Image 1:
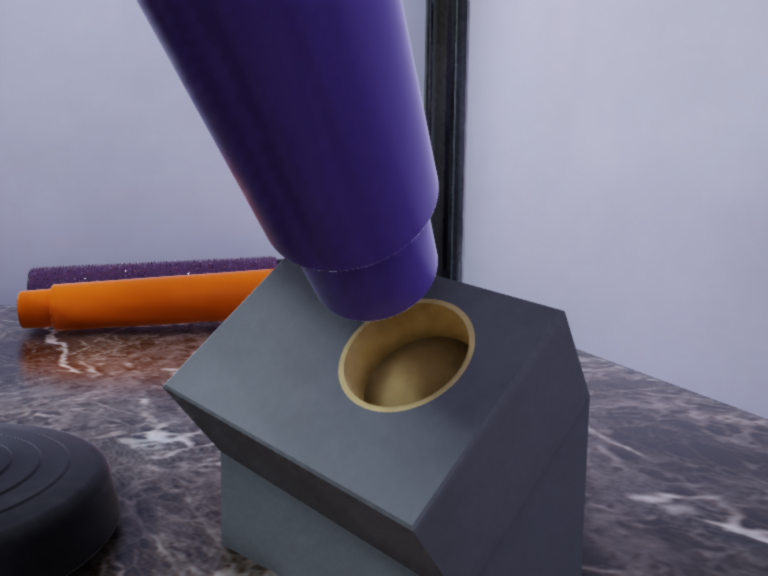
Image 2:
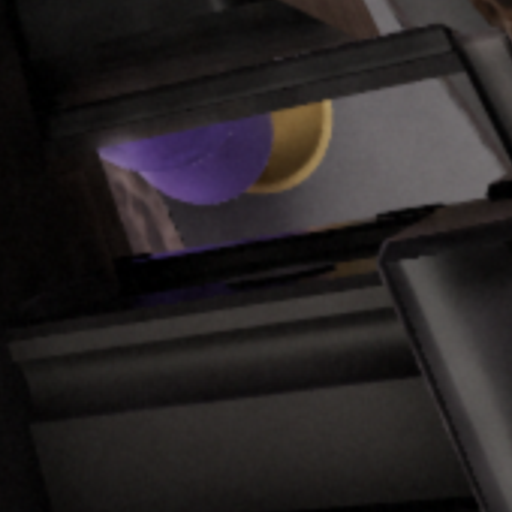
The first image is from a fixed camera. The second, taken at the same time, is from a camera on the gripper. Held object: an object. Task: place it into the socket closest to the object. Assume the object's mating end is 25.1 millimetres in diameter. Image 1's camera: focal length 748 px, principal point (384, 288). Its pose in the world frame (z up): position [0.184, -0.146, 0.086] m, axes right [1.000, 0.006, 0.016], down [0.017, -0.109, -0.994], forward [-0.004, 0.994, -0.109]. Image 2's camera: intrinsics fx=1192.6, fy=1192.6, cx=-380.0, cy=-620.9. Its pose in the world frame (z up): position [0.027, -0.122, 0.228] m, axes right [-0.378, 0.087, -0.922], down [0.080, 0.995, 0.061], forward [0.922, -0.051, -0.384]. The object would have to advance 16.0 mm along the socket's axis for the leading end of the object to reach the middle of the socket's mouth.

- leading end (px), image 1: (375, 270)
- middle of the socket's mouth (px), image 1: (405, 352)
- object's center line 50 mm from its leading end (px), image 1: (298, 59)
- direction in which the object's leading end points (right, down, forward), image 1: [0.21, 0.57, 0.79]
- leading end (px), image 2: (195, 121)
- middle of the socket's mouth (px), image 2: (237, 94)
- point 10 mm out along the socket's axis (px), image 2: (220, 82)
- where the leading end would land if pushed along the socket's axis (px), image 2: (224, 138)
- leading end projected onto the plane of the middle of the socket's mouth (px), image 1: (403, 325)
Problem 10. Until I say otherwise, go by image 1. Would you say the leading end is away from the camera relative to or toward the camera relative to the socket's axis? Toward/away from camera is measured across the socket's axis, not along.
away
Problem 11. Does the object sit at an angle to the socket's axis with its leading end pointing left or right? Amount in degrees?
left, 4°
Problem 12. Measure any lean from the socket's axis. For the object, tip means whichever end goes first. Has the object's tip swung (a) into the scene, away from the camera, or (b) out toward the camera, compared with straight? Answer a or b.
a
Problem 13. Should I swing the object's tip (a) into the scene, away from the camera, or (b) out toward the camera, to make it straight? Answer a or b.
b
